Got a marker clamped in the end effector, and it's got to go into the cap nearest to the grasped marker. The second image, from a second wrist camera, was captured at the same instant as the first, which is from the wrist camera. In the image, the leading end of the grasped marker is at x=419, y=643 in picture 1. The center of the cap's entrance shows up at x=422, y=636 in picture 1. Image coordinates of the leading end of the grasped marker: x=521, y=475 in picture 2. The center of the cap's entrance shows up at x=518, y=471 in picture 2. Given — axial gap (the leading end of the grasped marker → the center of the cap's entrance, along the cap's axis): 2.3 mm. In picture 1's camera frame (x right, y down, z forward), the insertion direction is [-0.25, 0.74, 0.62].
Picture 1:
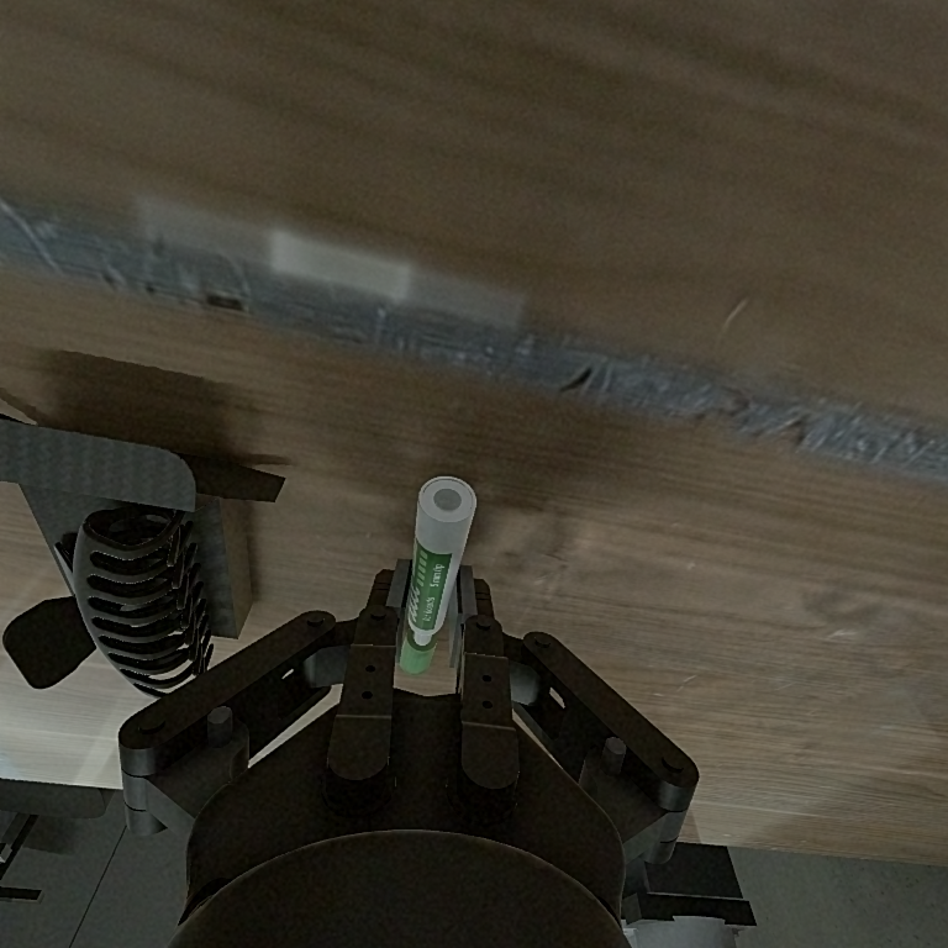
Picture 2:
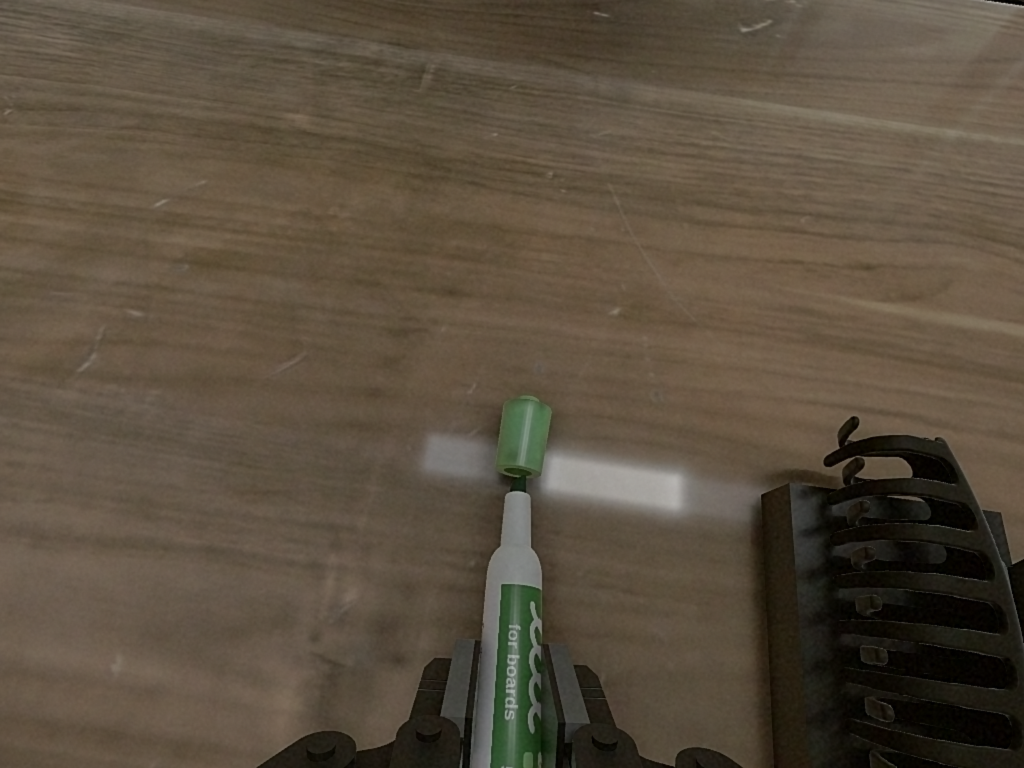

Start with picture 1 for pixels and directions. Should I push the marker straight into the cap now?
Not yet. Tilt the marker's tail end 3° to the right and 10° away from the viewer, pivoting on its leading end. Move the marker 5.5 mm away from the viewer. Then guide it straight in.

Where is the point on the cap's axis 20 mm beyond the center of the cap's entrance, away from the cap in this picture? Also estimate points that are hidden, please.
x=429, y=614

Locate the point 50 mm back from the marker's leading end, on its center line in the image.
x=427, y=597

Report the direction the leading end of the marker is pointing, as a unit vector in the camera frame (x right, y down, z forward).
[-0.15, 0.64, 0.75]

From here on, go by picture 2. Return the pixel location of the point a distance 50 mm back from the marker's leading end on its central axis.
x=514, y=647

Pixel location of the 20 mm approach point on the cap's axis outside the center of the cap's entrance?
x=508, y=533

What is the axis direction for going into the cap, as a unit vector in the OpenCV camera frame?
[0.15, -0.91, 0.39]

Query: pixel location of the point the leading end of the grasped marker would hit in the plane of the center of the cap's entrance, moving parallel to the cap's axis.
x=522, y=468

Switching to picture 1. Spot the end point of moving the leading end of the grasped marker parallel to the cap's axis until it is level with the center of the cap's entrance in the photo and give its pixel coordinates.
x=418, y=646
